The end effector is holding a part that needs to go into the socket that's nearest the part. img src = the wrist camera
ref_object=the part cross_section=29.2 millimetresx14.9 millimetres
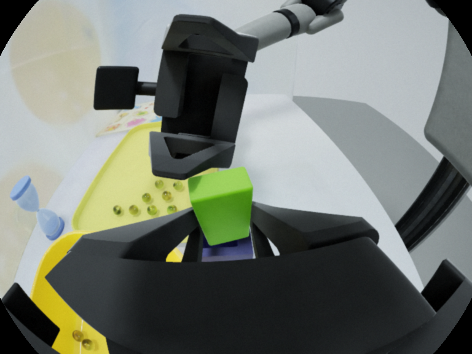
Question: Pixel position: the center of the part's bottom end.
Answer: [227, 233]

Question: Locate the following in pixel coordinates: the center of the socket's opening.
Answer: [217, 238]

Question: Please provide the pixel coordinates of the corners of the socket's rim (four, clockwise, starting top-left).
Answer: [198, 229], [237, 227], [238, 246], [197, 248]

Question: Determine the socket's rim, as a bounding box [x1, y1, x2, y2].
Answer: [197, 227, 238, 248]

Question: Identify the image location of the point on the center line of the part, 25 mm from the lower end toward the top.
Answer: [224, 216]

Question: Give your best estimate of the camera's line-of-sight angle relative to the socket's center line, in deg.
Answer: 30

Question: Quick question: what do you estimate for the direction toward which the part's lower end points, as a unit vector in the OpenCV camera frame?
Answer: [0.02, 0.65, 0.76]

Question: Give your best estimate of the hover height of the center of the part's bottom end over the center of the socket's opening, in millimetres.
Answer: 10

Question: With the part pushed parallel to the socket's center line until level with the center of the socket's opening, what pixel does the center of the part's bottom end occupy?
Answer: [227, 239]

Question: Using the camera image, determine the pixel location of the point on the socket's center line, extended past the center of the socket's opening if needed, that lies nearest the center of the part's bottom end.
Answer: [216, 231]

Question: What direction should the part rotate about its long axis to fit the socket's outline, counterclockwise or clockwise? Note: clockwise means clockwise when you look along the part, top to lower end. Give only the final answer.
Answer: clockwise

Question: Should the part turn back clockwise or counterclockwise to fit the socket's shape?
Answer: clockwise

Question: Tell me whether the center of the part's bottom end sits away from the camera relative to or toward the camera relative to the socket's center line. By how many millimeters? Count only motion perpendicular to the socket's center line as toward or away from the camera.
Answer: 3 mm toward

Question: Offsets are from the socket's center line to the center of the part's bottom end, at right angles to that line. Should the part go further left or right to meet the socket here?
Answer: left

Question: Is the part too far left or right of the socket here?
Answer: right

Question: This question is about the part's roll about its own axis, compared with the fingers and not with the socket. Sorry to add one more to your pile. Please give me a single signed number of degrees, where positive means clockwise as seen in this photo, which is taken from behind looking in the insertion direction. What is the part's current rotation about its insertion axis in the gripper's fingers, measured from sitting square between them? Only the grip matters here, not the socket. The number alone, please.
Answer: -10

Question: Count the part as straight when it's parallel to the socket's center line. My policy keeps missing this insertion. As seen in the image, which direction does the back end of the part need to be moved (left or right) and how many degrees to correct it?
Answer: Right, 2 degrees

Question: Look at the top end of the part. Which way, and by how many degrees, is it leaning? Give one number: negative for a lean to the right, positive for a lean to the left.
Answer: +2°

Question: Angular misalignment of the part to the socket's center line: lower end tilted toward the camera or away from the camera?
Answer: away
